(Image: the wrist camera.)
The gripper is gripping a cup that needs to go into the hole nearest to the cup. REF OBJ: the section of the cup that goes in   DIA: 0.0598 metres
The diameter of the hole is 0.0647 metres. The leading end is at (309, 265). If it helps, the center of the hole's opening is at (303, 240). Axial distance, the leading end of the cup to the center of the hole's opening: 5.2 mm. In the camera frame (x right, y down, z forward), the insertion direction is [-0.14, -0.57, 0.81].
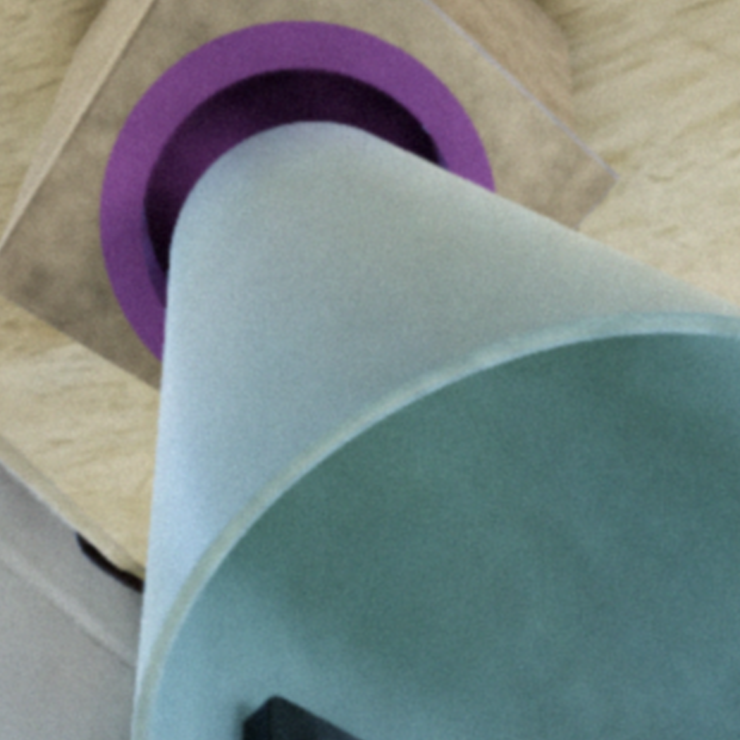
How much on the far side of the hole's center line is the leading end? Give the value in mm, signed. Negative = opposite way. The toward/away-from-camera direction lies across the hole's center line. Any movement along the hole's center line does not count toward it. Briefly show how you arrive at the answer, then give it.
Leading end at (309, 265), hole at (303, 240)
Gap along the axis ≈ 5.2 mm
Pushed straight in, it lands at (307, 256)
Its miss has a component of 16.0 px away from the camera
Scale that way ≈ 4.83 px/mm
Offset = 16.0 / 4.83 = 3.3 mm
Answer: +3.3

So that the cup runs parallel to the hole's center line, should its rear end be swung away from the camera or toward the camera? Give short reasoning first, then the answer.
Leading end at (309, 265)
50 mm back along its center line: (372, 376)
If it were straight, that would be at (334, 371)
The difference has a component of 15.3 px away from the camera
At about 5.57 px/mm, that's 15.3 / 5.57 = 2.7 mm
Its rear end leans asin(2.7 / 50) = 3° that way, so its leading end points toward the camera
Answer: toward

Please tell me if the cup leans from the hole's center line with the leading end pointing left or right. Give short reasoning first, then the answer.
Leading end at (309, 265)
50 mm back along its center line: (372, 376)
If it were straight, that would be at (334, 371)
The difference has a component of 36.4 px right
At about 6.1 px/mm, that's 36.4 / 6.1 = 6.0 mm
Its rear end leans asin(6.0 / 50) = 7° that way, so its leading end points left
Answer: left

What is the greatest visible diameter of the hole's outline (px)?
318

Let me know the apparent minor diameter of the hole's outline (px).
315

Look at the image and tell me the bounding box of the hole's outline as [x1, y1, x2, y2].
[141, 69, 459, 385]

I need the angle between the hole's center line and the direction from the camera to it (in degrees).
19

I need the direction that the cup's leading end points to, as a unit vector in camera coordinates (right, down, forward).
[-0.27, -0.58, 0.77]
